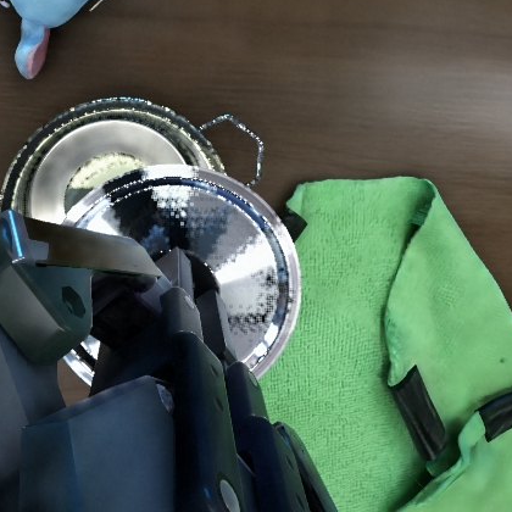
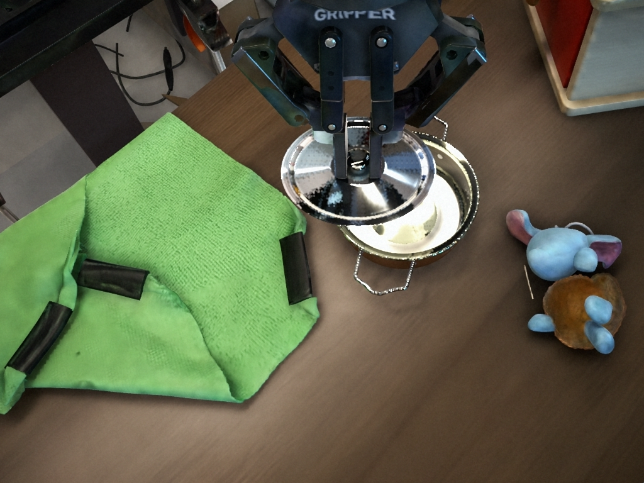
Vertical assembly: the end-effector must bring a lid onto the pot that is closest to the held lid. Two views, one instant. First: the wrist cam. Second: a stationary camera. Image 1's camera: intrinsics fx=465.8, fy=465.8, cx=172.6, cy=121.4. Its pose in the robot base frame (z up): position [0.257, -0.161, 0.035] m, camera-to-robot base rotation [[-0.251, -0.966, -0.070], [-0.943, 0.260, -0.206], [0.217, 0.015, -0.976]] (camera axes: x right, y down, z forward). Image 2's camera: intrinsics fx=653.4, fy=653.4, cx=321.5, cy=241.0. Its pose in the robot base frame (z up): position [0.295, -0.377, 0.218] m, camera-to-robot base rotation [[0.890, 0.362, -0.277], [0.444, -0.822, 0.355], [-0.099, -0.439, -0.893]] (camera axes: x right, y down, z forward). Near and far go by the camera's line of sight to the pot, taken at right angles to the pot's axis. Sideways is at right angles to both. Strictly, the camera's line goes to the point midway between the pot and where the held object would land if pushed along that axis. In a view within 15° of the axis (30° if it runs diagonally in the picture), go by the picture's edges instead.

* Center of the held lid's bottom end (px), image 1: (172,289)
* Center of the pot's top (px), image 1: (121,214)
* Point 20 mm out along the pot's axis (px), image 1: (126,225)
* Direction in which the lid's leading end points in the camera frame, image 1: [-0.02, -0.12, 0.99]
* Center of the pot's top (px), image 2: (403,192)
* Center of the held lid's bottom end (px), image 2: (357,169)
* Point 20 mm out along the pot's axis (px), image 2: (403,176)
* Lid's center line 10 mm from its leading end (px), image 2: (357,158)
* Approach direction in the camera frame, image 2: [0.10, 0.44, 0.89]
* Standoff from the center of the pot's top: 25.0 mm
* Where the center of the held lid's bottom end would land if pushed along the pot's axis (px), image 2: (359,189)
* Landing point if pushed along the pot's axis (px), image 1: (159,268)
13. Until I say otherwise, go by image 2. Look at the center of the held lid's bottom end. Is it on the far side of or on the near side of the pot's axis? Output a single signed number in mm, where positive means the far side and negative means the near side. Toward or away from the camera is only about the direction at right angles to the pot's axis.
3.2
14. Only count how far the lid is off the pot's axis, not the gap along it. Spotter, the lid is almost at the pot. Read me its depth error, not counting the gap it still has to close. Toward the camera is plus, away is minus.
-3.2 mm
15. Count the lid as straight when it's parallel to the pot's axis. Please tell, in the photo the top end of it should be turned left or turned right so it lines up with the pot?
left
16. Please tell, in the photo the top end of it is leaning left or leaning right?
right
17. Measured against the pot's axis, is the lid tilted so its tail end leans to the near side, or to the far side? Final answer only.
Far side
